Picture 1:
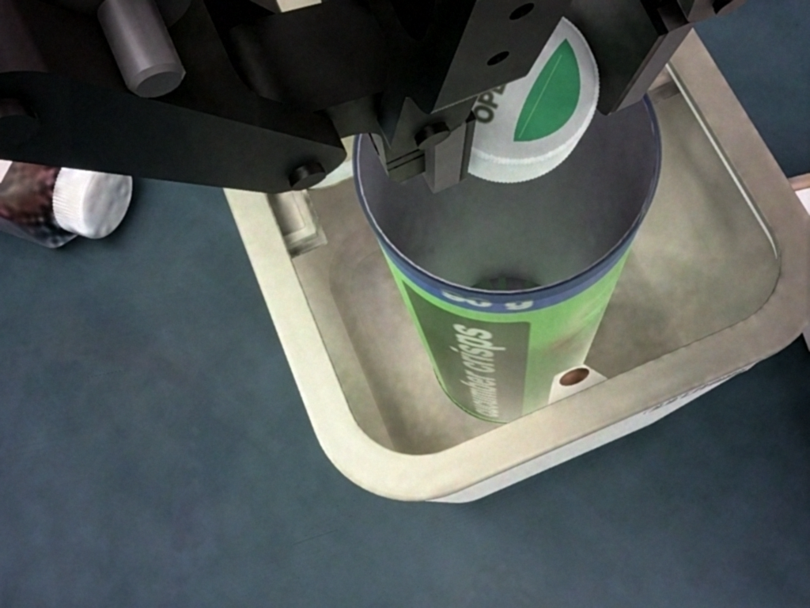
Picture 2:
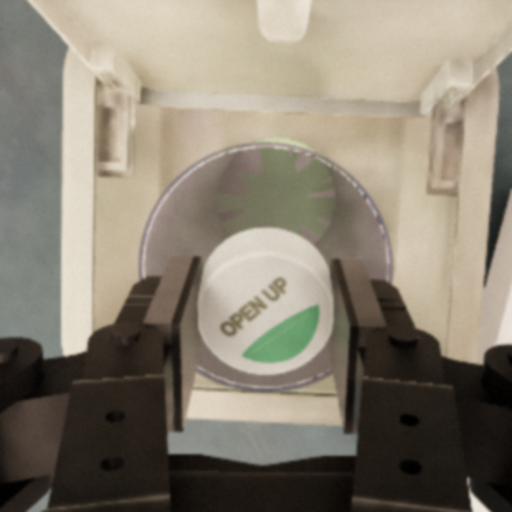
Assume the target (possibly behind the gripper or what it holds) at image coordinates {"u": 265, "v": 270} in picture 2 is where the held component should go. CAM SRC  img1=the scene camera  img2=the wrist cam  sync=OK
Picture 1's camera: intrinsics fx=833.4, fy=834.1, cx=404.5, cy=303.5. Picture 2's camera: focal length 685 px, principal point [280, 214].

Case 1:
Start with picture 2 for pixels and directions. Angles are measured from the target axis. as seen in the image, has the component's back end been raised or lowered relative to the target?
it's been lowered.
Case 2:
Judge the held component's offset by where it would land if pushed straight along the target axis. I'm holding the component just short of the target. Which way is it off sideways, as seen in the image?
Right.
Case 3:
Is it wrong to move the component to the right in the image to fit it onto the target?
Yes
